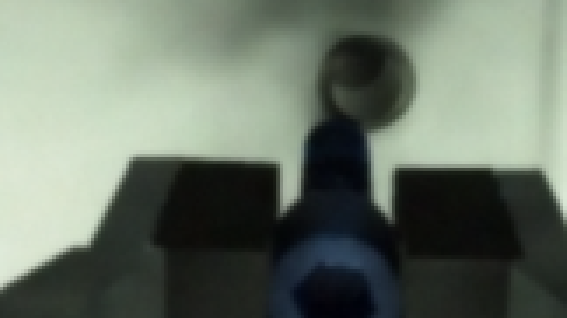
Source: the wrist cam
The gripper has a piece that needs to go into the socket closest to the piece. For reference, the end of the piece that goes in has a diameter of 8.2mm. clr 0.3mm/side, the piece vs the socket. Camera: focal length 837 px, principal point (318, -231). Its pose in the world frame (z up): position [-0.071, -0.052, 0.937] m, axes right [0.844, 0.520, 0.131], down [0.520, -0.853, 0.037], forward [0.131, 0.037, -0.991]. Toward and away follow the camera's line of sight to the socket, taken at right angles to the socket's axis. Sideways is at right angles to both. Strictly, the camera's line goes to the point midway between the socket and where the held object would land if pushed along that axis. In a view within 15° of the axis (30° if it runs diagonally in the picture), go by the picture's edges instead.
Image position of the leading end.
(336, 149)

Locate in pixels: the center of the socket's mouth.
(368, 86)

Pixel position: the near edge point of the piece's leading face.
(325, 118)

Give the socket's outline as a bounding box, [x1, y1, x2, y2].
[333, 52, 402, 121]

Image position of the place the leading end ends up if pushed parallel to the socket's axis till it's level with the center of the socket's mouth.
(334, 140)

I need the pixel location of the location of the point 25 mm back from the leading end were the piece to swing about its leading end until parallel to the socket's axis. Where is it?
(377, 278)

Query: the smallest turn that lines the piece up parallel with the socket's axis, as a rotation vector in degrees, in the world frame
[-5, 8, 0]

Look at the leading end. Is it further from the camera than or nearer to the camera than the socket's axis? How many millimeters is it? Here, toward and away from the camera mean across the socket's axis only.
Further, 4.7 mm

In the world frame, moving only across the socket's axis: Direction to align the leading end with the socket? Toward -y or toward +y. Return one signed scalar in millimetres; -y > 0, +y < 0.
-8.0

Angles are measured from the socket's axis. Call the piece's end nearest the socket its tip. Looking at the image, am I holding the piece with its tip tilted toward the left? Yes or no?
No

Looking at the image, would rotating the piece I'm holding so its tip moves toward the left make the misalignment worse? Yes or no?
No

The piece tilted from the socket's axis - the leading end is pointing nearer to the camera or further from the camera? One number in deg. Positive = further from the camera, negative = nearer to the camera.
3

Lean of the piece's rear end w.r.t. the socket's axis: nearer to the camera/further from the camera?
Nearer
